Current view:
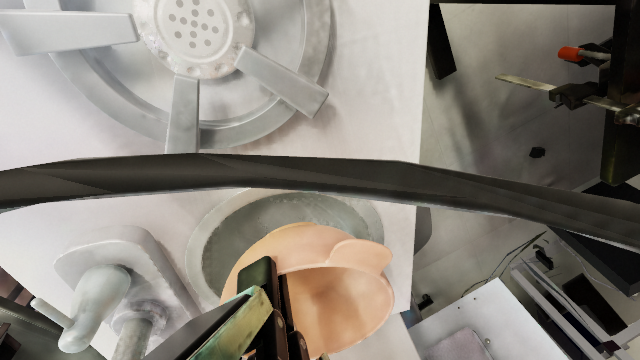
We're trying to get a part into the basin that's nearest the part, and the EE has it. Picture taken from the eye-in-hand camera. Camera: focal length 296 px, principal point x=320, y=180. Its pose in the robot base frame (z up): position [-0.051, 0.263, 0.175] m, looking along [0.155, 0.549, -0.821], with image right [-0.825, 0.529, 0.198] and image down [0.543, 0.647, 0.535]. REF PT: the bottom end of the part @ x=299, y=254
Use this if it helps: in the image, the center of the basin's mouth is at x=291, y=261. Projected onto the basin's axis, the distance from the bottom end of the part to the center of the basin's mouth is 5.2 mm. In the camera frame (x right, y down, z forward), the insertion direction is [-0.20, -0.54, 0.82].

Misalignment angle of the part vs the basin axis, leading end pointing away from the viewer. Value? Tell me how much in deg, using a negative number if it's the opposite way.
-4.3
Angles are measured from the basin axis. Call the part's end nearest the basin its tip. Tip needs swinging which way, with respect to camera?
Away from the camera.
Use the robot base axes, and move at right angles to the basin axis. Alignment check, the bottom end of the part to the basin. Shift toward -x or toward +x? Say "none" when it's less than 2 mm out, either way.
+x
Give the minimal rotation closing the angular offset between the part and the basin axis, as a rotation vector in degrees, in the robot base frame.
[3, -3, 0]
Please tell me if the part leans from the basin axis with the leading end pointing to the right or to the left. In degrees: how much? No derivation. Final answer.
Right, 1.3°
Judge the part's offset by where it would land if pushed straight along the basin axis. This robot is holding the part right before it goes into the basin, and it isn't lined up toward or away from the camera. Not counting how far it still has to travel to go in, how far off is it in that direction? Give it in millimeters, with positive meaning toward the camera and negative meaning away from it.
+11.8 mm
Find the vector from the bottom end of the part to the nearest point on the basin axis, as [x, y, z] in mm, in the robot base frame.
[12.2, 6.8, 0.0]
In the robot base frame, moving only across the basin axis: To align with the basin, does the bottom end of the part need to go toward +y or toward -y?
+y
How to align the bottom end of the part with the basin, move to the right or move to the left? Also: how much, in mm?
Left, 7.5 mm
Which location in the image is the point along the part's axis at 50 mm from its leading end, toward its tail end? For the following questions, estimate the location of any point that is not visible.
x=309, y=312
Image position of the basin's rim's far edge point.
x=300, y=310
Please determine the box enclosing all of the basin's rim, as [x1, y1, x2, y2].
[202, 192, 371, 312]
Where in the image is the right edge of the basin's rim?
x=371, y=244
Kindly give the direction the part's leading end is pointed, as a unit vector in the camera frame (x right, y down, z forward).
[-0.18, -0.60, 0.78]
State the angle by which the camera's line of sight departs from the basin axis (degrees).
48.2°
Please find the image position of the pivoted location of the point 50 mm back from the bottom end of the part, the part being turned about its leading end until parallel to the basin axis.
x=310, y=309
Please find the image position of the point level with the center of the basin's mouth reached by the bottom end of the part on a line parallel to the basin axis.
x=298, y=249
